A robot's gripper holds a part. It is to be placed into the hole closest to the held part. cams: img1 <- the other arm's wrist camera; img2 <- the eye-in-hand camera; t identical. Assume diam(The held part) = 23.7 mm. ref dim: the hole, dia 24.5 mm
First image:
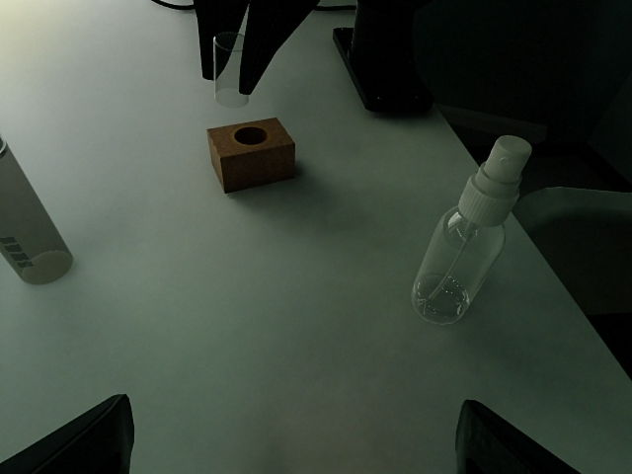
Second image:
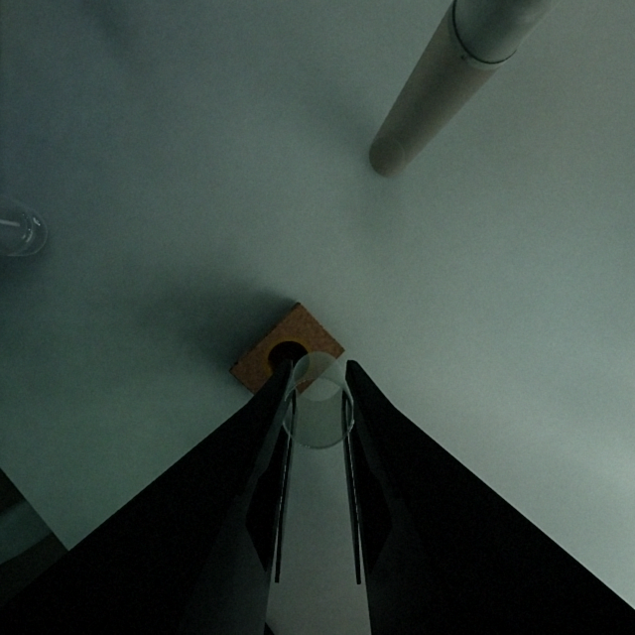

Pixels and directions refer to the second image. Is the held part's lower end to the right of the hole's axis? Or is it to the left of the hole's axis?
right
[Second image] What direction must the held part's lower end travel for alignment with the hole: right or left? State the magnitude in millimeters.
left, 13 mm
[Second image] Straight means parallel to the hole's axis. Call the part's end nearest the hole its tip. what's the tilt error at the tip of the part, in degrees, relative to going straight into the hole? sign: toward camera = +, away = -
-5°
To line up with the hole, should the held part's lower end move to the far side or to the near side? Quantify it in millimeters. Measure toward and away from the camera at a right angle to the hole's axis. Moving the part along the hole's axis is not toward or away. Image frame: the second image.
near side, 3 mm
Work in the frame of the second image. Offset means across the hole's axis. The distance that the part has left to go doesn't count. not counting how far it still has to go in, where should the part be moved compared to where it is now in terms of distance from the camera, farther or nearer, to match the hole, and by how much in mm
nearer, 3 mm
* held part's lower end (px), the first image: [231, 97]
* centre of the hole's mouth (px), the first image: [251, 135]
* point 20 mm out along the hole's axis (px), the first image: [249, 111]
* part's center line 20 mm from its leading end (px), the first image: [232, 71]
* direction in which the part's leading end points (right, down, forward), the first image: [-0.18, 0.60, 0.78]
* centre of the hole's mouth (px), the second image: [288, 361]
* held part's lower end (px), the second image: [317, 376]
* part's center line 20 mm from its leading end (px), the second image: [317, 390]
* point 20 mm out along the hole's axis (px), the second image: [289, 372]
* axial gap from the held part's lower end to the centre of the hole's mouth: 27 mm
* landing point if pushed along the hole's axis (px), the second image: [311, 361]
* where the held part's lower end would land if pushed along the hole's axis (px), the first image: [235, 131]
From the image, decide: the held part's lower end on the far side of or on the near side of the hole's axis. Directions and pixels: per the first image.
far side
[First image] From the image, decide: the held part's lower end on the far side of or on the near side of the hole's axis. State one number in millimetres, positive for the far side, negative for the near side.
6
